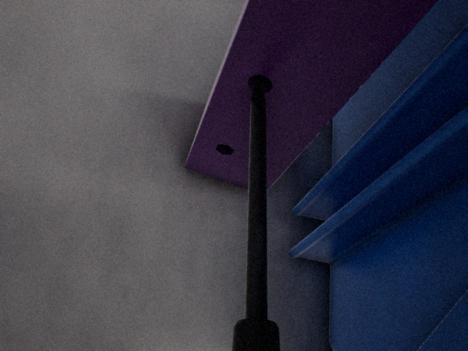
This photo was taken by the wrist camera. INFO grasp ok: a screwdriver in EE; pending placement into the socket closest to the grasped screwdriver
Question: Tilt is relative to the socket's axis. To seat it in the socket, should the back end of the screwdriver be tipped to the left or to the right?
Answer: left
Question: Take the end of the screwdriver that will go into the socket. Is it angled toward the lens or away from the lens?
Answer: Away from the lens
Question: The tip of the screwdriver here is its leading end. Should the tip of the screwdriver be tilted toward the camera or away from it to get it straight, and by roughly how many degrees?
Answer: Toward the camera, 7°
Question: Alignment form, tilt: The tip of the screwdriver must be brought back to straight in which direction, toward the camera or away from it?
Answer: The tip must be brought back 7° toward the camera.
